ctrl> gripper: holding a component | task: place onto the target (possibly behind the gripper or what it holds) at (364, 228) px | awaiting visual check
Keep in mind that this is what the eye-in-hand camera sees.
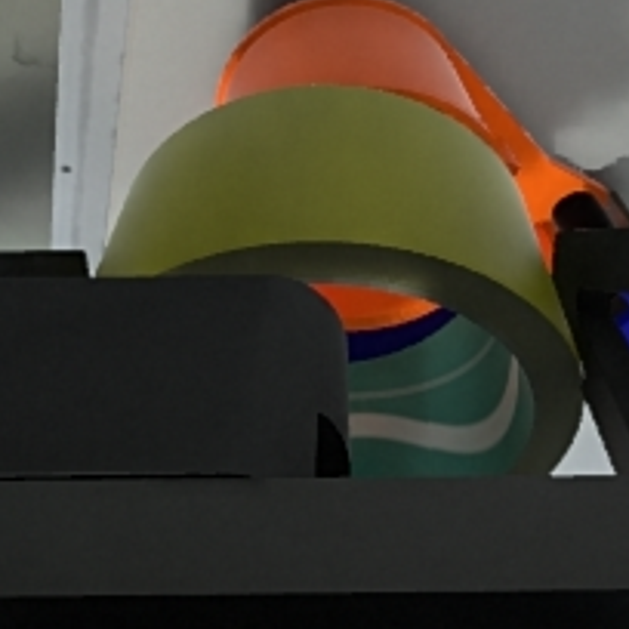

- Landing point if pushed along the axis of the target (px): (323, 240)
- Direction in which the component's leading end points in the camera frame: [-0.01, -0.61, 0.79]
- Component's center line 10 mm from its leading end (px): (325, 291)
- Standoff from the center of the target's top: 7.4 mm
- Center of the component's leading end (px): (326, 260)
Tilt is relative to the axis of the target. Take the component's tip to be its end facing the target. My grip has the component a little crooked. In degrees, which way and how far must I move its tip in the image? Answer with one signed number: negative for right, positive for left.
5°
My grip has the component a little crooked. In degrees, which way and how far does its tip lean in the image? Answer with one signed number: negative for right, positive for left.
-5°
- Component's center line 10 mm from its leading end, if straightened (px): (329, 290)
